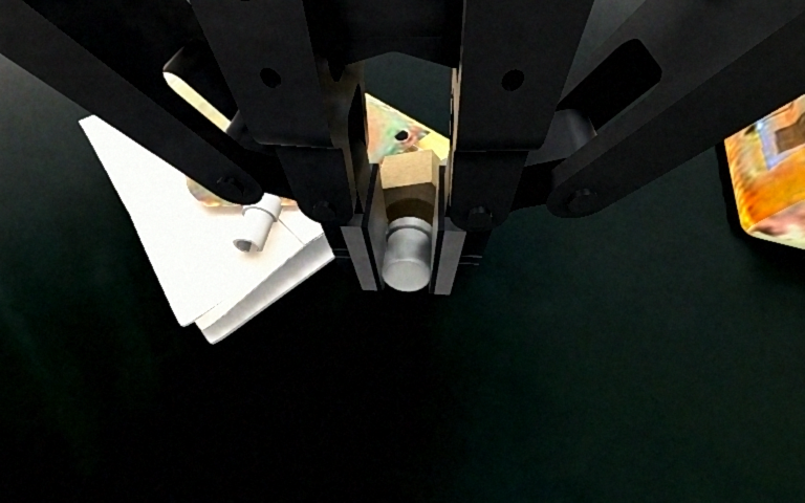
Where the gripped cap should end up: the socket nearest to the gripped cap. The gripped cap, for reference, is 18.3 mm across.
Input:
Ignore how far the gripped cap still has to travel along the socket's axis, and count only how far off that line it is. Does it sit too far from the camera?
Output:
Yes.
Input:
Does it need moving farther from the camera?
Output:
No.
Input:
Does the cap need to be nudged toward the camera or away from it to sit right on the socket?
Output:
Toward it
